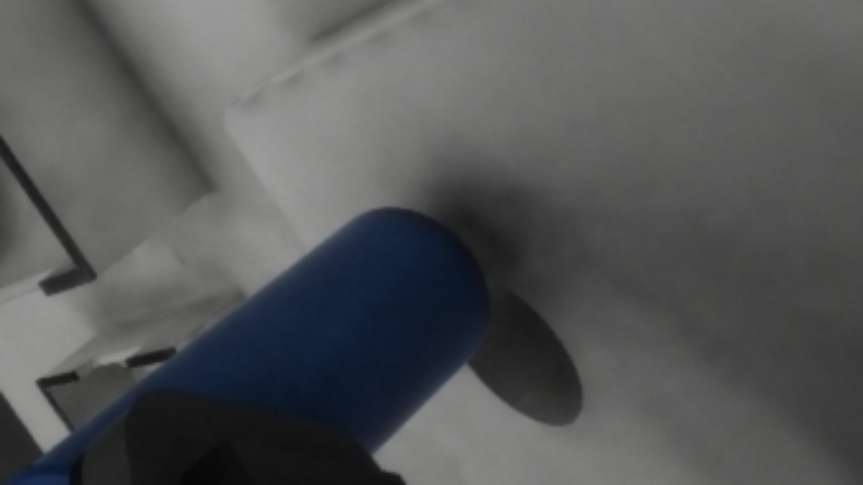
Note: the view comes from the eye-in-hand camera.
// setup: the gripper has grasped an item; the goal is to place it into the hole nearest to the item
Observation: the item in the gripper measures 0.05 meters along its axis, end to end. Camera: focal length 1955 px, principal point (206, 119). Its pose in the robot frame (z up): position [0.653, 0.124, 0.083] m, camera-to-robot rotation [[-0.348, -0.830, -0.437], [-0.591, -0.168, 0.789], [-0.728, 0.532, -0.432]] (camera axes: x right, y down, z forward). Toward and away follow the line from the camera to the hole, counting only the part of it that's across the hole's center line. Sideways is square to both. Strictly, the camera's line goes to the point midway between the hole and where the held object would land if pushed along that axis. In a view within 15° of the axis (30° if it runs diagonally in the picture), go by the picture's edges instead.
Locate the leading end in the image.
(408, 290)
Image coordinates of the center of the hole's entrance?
(509, 351)
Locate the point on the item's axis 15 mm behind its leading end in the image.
(329, 359)
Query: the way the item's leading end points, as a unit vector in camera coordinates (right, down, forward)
[0.52, -0.31, 0.80]
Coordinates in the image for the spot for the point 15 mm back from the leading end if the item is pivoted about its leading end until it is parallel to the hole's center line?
(288, 390)
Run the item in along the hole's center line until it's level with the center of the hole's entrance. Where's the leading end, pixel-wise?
(462, 244)
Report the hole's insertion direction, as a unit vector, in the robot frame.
[0.00, 0.00, -1.00]
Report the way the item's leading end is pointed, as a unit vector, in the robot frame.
[-0.27, 0.37, -0.89]
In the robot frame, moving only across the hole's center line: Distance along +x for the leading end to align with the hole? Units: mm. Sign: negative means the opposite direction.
-11.9
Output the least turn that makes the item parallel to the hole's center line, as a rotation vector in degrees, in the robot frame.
[-22, -16, 0]
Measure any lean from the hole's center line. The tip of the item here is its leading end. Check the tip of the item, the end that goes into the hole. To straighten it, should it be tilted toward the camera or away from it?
Toward the camera
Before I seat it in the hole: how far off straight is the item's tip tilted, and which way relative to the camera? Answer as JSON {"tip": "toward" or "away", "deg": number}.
{"tip": "away", "deg": 27}
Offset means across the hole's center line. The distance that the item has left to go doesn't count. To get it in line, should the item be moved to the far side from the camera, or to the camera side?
To the far side from the camera, 6.6 mm.
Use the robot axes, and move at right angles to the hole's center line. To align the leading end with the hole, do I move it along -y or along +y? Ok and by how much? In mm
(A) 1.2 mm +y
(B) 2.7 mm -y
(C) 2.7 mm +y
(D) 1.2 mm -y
D
